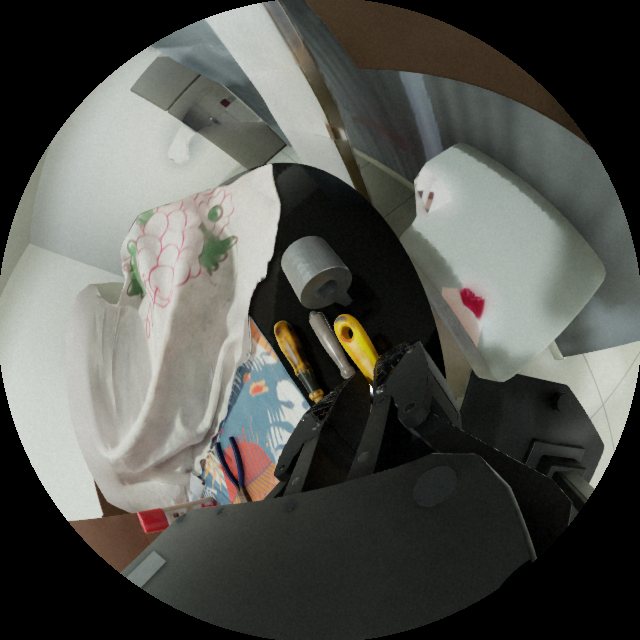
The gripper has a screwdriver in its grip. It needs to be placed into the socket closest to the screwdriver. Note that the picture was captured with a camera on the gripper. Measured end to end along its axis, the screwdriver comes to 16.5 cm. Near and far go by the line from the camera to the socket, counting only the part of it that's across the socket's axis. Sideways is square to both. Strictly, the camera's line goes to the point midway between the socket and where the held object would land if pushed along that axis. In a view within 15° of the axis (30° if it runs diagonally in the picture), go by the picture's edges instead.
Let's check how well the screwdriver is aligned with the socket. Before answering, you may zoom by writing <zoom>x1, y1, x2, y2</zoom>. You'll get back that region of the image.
<zoom>270, 260, 390, 380</zoom>
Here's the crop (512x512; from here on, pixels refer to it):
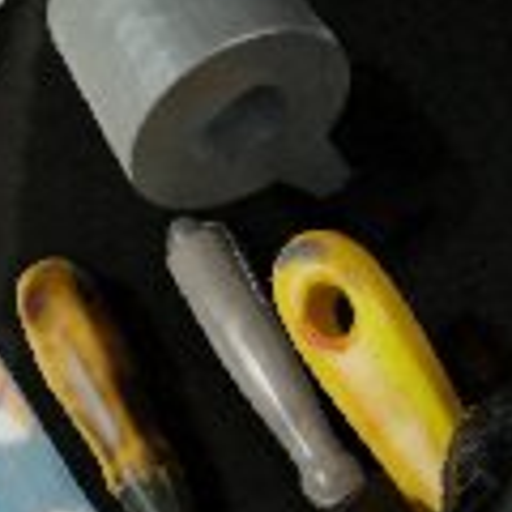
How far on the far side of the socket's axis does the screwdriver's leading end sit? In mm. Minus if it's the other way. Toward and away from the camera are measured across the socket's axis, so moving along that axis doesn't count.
0.4
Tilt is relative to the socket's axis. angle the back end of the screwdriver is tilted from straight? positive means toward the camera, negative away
-4°
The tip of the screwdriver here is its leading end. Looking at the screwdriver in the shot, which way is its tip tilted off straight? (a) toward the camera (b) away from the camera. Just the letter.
a
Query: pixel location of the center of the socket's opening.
(243, 126)
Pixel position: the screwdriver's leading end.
(295, 238)
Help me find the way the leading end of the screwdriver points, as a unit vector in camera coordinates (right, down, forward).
[-0.47, -0.78, 0.41]
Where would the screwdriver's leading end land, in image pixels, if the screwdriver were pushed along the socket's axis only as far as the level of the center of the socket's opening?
(229, 136)
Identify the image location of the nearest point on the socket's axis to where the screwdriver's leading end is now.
(310, 227)
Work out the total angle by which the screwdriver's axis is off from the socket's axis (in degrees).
4°
